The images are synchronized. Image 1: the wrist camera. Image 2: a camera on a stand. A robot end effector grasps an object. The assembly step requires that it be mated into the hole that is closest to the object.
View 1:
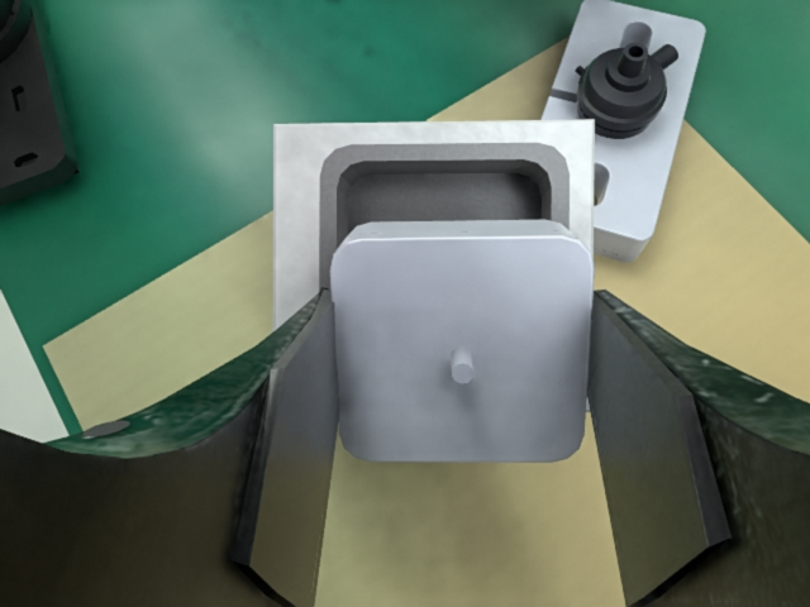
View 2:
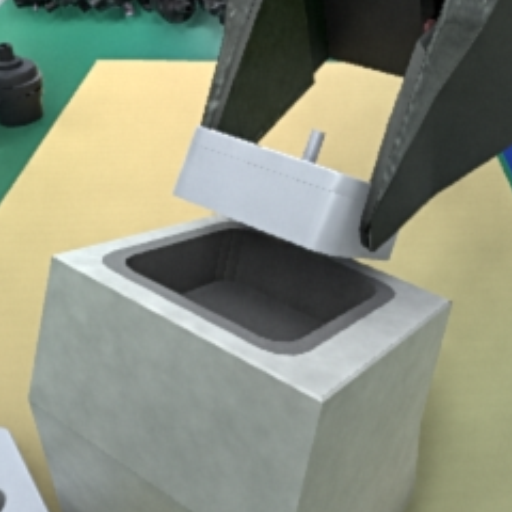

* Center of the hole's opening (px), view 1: (442, 261)
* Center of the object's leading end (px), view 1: (457, 325)
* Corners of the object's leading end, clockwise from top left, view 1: (341, 222), (575, 219), (565, 421), (351, 420)
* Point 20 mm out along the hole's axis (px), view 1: (440, 257)
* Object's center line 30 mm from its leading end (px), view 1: (462, 371)
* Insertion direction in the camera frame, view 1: [0.08, -0.01, 1.00]
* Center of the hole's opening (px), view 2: (257, 275)
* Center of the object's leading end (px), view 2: (285, 228)
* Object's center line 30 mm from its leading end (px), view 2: (317, 134)
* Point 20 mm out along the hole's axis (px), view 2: (271, 209)
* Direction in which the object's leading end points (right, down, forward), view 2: [-0.32, 0.94, -0.09]
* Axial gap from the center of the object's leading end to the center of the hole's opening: 9.6 mm
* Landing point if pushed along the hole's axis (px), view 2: (278, 257)
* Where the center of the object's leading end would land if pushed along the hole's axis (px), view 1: (457, 323)
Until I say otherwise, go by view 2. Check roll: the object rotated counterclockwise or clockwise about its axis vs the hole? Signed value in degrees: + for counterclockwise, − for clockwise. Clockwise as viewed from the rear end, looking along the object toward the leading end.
1
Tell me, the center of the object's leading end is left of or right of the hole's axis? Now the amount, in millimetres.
Right, 5.0 mm
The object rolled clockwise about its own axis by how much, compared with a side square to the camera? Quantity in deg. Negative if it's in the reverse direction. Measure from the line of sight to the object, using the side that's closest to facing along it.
29
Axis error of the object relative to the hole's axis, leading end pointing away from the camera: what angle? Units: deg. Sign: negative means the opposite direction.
-14
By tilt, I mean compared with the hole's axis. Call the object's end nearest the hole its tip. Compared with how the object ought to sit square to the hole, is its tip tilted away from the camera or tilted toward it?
Toward it
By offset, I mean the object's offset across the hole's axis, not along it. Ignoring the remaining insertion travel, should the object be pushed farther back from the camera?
No.
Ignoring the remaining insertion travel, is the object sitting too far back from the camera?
Yes.
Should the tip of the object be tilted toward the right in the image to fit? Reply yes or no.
yes
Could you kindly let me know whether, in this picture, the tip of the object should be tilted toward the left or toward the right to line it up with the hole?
The tip should be tilted toward the right.
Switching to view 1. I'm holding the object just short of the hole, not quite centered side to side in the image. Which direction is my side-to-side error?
Rightward.
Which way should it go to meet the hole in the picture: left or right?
Left
